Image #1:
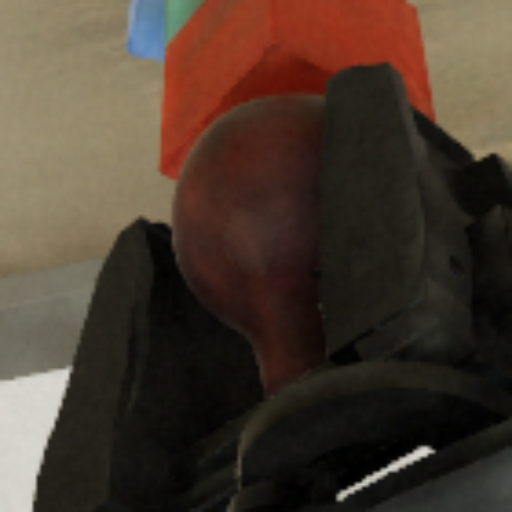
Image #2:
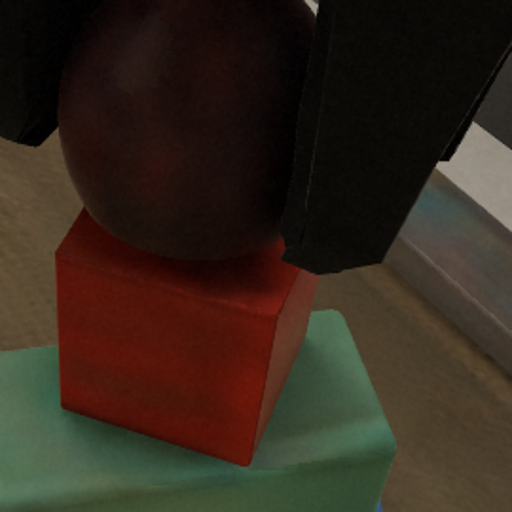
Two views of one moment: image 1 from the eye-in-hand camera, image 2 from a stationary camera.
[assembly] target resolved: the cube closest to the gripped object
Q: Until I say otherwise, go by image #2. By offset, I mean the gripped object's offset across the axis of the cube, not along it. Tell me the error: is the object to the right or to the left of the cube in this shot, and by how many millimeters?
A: To the left, 1.4 millimeters
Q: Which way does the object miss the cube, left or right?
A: left
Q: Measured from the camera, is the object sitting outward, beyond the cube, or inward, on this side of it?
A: Inward
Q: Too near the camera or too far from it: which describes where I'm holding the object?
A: Too near the camera.
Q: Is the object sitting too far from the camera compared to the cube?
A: No
